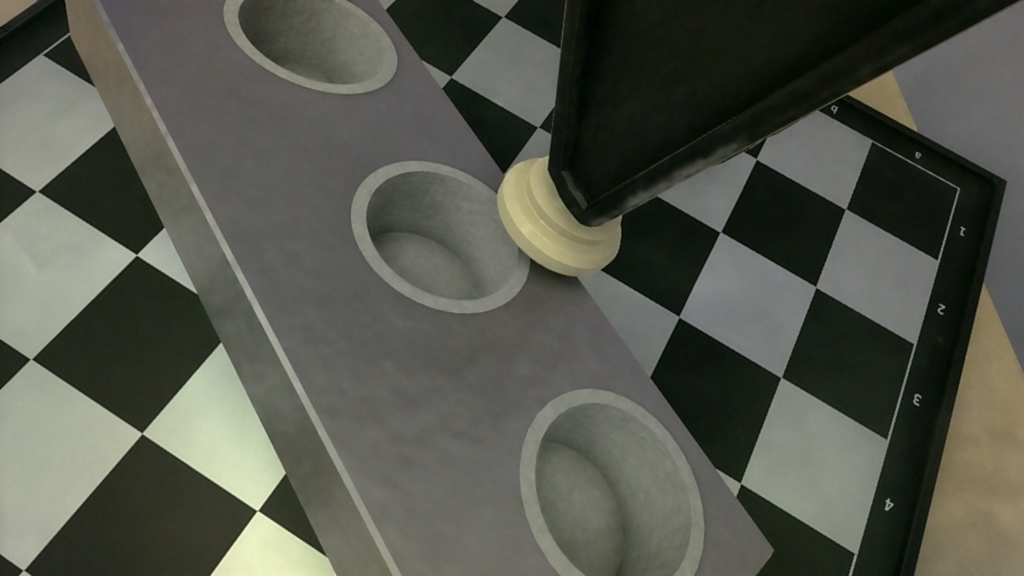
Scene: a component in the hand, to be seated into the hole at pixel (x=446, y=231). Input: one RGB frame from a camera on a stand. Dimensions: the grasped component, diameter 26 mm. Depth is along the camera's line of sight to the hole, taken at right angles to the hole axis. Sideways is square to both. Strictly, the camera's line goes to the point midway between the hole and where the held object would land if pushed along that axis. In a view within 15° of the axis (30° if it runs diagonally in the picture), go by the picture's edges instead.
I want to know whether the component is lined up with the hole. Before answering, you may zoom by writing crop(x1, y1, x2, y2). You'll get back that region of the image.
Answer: crop(270, 0, 740, 470)
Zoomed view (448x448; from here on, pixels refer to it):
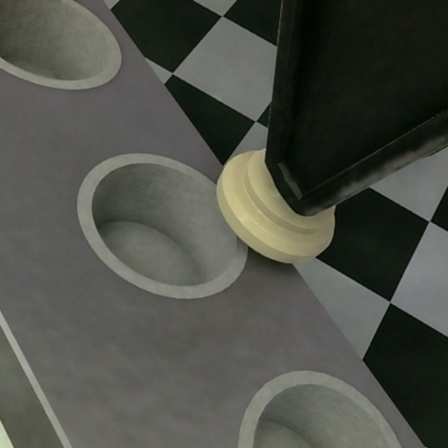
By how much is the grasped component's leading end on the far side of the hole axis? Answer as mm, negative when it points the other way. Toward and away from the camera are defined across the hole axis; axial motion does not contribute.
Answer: 15.1
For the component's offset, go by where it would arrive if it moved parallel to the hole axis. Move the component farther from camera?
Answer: No
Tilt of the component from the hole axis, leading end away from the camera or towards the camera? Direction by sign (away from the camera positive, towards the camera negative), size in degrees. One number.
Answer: -1
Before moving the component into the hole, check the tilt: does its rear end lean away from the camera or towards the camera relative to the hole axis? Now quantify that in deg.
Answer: away, 1 degree
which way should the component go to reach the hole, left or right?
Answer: left
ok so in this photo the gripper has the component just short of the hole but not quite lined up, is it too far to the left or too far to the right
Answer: too far to the right
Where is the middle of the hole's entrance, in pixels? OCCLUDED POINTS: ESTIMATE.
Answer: (168,220)
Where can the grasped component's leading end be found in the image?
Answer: (271,211)
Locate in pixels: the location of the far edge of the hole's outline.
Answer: (199,181)
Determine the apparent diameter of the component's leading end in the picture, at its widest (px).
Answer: 126 px
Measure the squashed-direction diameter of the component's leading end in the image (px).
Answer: 77 px
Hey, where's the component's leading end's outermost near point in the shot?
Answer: (250,248)
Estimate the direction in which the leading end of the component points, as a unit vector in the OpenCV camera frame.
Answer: [-0.46, 0.53, 0.71]
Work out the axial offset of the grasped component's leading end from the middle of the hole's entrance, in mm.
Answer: 3.9 mm
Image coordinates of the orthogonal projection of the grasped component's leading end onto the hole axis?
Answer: (175,207)
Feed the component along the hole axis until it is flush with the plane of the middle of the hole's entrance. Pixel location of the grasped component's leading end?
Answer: (262,223)
